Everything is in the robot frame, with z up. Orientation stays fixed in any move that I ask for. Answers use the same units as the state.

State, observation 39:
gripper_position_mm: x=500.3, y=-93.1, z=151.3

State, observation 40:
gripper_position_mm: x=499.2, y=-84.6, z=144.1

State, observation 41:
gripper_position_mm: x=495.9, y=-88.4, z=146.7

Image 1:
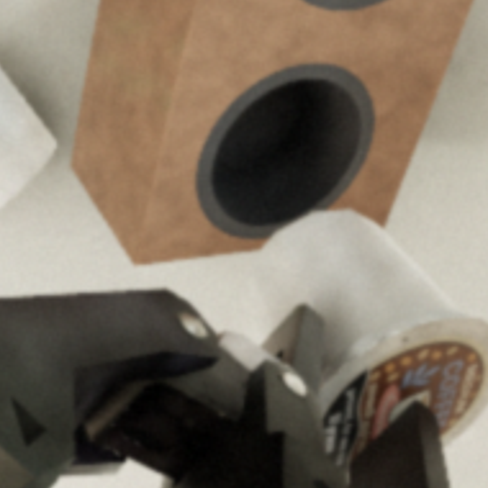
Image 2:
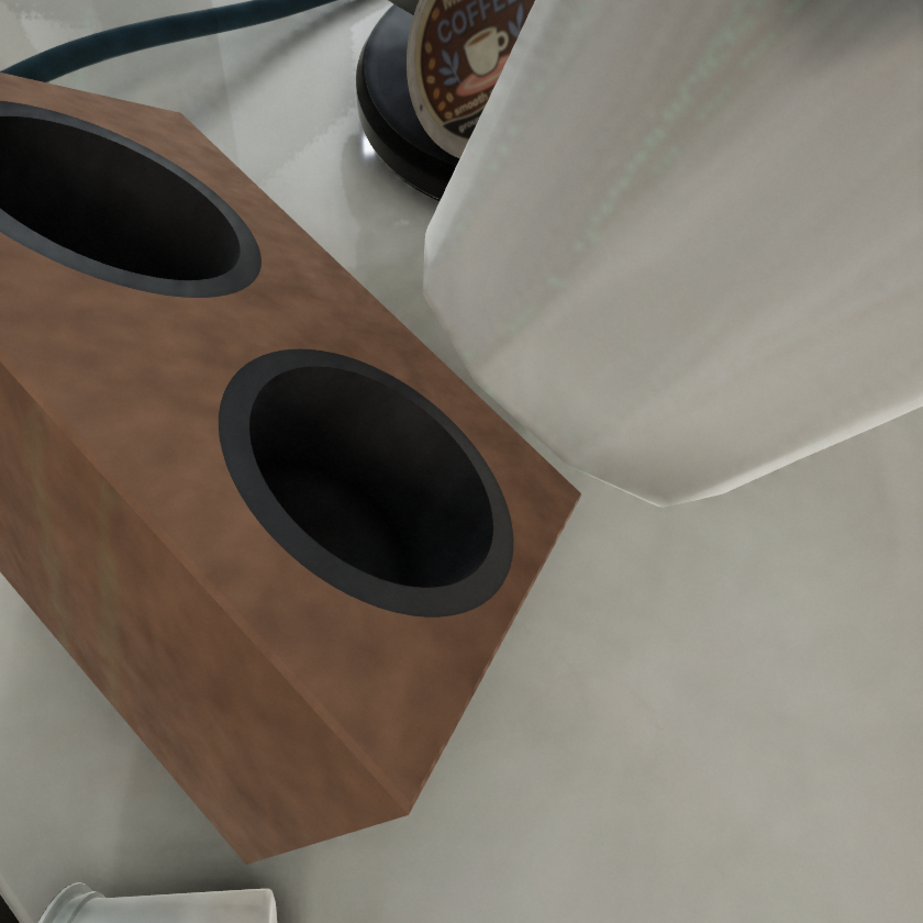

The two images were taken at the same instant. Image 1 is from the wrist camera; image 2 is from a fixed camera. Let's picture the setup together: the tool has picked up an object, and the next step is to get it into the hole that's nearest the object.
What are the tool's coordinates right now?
x=495.9, y=-88.4, z=146.7
